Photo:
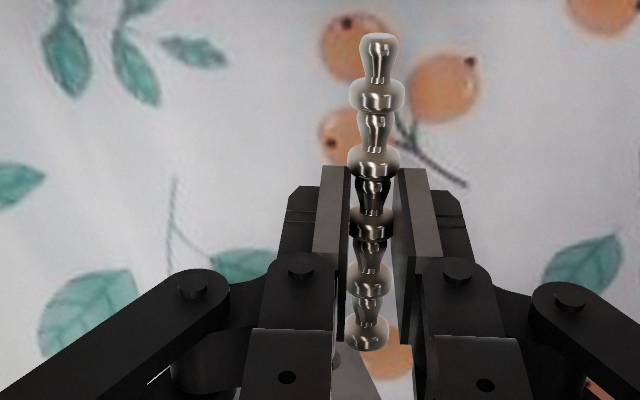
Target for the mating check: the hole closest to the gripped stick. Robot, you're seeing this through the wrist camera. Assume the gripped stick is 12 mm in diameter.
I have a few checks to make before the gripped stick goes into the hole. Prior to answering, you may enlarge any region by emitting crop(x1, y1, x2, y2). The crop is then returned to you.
crop(270, 150, 520, 400)
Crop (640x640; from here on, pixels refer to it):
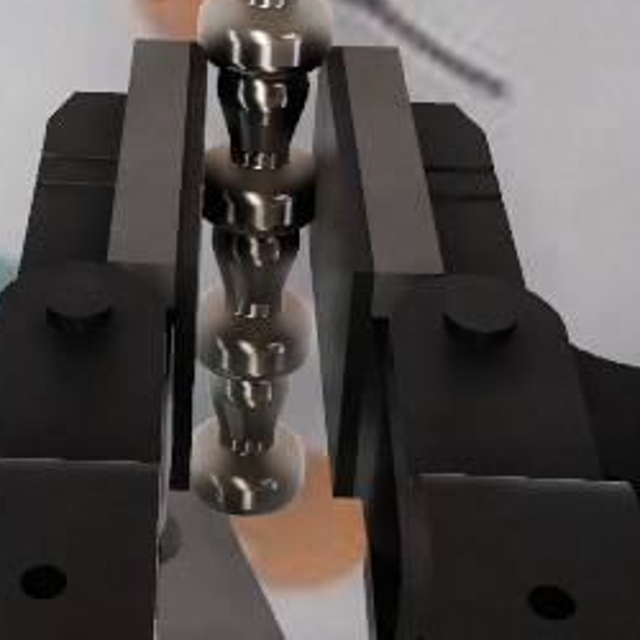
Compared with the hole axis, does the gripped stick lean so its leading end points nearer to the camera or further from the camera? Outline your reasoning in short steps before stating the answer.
If it were straight, the gripped stick would be seen about 60° from end-on
It's seen about 53° from end-on
Its rear end leans 60 - 53 = 7° nearer to the camera, so its leading end points further from the camera
=> Further
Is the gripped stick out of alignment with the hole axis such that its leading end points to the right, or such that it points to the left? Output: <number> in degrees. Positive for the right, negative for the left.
-1
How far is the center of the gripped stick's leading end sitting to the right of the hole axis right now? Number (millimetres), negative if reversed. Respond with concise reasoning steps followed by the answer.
Leading end at (244, 486), hole at (113, 536)
Gap along the axis ≈ 7.1 mm
Pushed straight in, it lands at (243, 548)
Its miss has a component of 129.4 px to the right
Scale that way ≈ 9.72 px/mm
Offset = 129.4 / 9.72 = 13.3 mm
=> 13.3
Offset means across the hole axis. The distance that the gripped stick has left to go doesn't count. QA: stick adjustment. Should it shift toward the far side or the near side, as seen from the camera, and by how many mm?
Far side, 1.9 mm
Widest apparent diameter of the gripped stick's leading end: 118 px
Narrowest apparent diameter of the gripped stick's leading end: 72 px
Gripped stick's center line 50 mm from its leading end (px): (265, 29)
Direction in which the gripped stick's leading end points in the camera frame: [-0.01, 0.90, 0.44]
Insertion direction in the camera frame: [0.01, 0.95, 0.32]
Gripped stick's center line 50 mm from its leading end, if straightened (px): (252, 6)
